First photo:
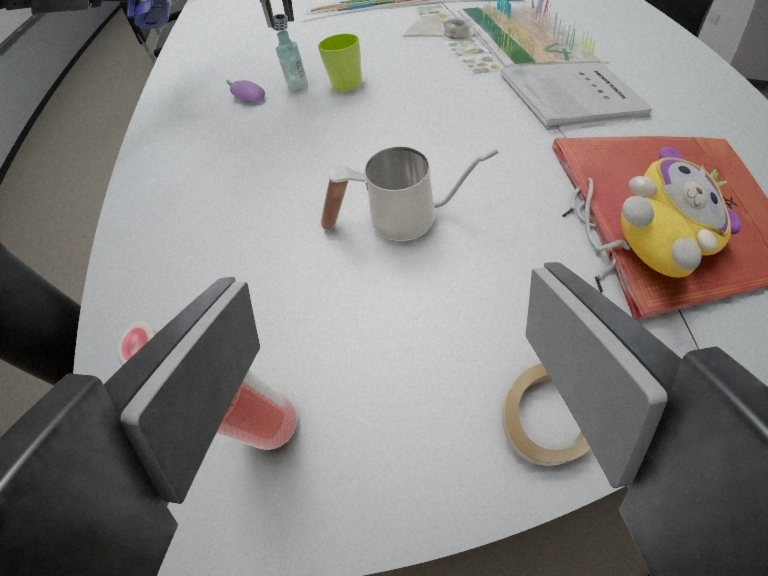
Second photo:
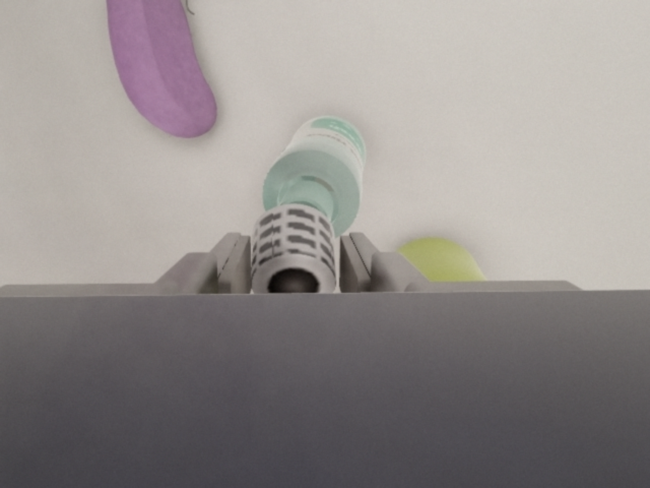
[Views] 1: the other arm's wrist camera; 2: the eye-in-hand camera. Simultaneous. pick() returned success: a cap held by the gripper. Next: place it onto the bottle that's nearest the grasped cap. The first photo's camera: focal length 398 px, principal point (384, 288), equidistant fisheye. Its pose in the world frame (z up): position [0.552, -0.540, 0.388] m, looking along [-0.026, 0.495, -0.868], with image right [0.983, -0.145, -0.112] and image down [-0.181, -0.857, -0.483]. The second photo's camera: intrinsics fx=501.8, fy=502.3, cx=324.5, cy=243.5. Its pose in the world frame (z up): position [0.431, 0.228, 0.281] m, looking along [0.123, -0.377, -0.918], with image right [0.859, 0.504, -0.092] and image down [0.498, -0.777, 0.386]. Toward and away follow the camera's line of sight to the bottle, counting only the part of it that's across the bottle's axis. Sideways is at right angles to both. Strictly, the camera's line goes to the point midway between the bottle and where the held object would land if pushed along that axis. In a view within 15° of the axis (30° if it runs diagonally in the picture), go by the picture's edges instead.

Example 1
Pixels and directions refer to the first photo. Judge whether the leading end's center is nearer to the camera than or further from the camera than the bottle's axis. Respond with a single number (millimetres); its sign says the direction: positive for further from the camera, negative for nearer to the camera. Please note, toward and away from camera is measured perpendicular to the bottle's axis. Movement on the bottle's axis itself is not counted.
-0.6
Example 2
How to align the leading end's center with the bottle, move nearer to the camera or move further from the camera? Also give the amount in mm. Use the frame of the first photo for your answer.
0.6 mm further
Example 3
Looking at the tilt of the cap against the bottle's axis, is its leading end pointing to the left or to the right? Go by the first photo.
left
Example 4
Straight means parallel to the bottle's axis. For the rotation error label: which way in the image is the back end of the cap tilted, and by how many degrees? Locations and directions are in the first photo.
Right, 14°
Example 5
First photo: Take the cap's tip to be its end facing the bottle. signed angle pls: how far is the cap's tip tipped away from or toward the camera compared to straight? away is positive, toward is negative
+13°
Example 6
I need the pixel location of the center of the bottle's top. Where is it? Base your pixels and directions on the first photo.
(282, 32)
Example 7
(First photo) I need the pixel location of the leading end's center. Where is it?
(280, 27)
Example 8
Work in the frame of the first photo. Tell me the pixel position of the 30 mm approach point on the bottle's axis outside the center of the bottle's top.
(277, 18)
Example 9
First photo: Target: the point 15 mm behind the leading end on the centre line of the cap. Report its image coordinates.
(280, 20)
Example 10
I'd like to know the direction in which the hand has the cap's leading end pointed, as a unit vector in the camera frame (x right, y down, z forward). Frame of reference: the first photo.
[-0.19, 0.35, 0.92]
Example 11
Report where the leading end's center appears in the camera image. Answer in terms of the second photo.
(293, 237)
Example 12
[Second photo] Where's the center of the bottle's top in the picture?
(300, 224)
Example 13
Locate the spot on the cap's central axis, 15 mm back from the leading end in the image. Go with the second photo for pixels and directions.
(293, 267)
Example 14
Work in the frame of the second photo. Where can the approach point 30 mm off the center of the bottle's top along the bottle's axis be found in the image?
(287, 259)
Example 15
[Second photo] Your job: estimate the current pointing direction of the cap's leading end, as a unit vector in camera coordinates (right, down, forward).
[-0.05, -0.64, 0.77]
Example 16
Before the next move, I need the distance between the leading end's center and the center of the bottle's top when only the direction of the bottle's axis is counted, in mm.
12.0
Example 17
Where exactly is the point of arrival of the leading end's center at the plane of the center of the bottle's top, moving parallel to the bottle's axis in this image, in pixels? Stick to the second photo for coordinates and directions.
(298, 224)
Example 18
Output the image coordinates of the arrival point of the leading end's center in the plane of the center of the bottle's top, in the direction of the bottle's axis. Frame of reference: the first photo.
(281, 32)
